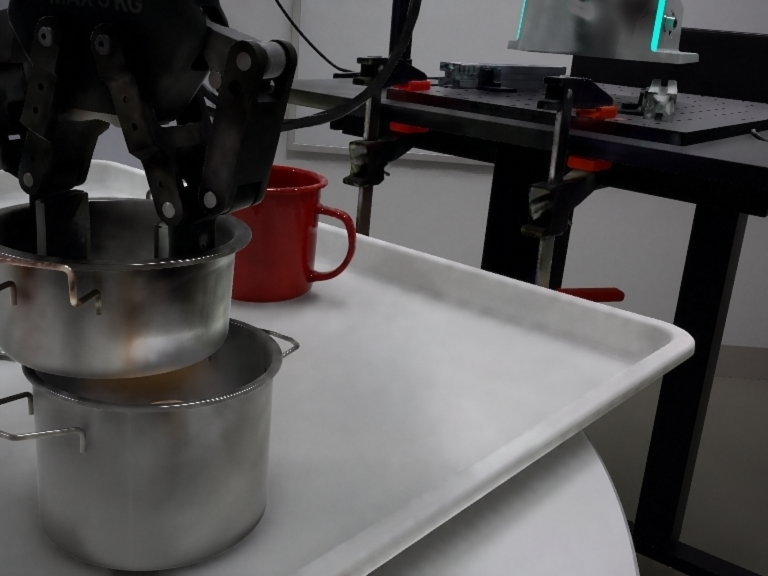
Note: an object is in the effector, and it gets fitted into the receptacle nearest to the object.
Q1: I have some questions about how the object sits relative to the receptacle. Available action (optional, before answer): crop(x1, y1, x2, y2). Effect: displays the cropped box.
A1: crop(0, 120, 410, 530)
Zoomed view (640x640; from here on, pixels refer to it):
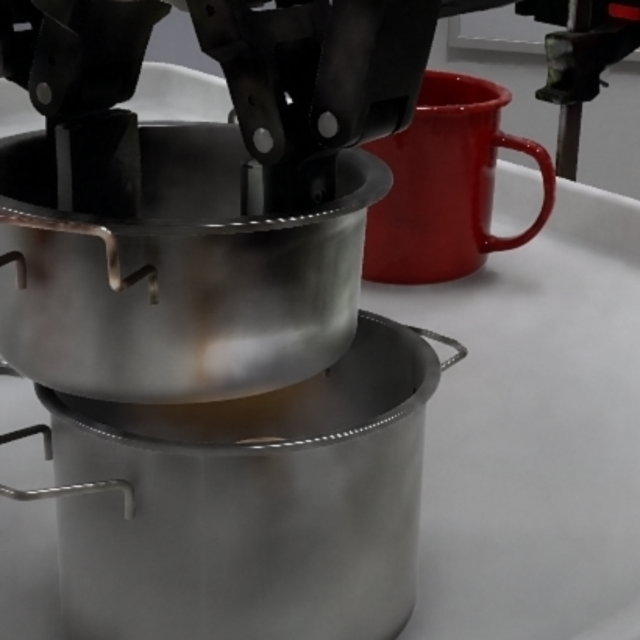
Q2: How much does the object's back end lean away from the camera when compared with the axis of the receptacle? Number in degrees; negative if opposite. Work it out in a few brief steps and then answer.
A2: Bottom at (181, 340)
30 mm back along its center line: (180, 225)
If it were straight, that would be at (179, 226)
The difference has a component of 0.2 px away from the camera
At about 1.21 px/mm, that's 0.2 / 1.21 = 0.2 mm
Its back end leans asin(0.2 / 30) = 0° that way
=> 0
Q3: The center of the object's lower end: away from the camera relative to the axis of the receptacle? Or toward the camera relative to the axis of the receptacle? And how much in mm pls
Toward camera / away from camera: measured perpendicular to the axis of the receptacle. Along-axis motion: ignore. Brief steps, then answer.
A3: Bottom at (181, 340), receptacle at (245, 361)
Gap along the axis ≈ 1.6 mm
Pushed straight in, it lands at (182, 346)
Its miss has a component of 16.7 px away from the camera
Scale that way ≈ 1.53 px/mm
Offset = 16.7 / 1.53 = 10.9 mm
=> away, 10.9 mm
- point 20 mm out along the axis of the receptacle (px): (244, 285)
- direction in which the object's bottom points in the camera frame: [-0.08, 0.95, 0.30]
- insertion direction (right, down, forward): [-0.08, 0.95, 0.31]
